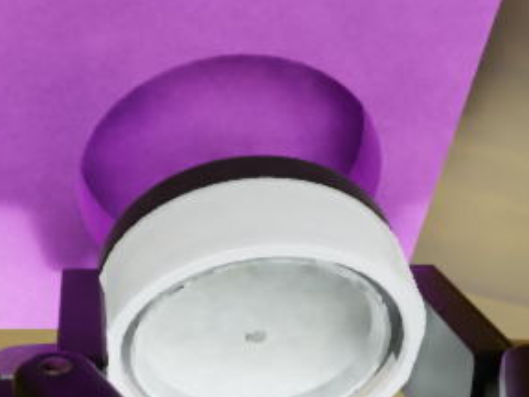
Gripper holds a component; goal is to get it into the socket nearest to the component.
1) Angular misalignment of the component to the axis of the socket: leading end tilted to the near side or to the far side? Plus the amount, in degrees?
Near side, 2 degrees
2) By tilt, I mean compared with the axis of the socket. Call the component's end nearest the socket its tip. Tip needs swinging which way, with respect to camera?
Away from the camera.
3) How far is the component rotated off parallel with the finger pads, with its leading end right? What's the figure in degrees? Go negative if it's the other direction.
0
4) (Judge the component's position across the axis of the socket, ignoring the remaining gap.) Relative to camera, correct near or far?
Near
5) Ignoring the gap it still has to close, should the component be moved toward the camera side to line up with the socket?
Yes
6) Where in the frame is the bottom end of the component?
[242, 266]
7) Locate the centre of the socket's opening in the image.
[228, 185]
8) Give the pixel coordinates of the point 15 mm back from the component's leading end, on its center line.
[254, 324]
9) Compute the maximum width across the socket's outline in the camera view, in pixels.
307 px
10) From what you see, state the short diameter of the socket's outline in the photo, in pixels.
234 px
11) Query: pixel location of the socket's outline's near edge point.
[201, 58]
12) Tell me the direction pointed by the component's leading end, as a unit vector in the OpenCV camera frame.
[-0.02, -0.64, 0.77]
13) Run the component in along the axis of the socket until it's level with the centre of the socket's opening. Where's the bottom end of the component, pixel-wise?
[234, 228]
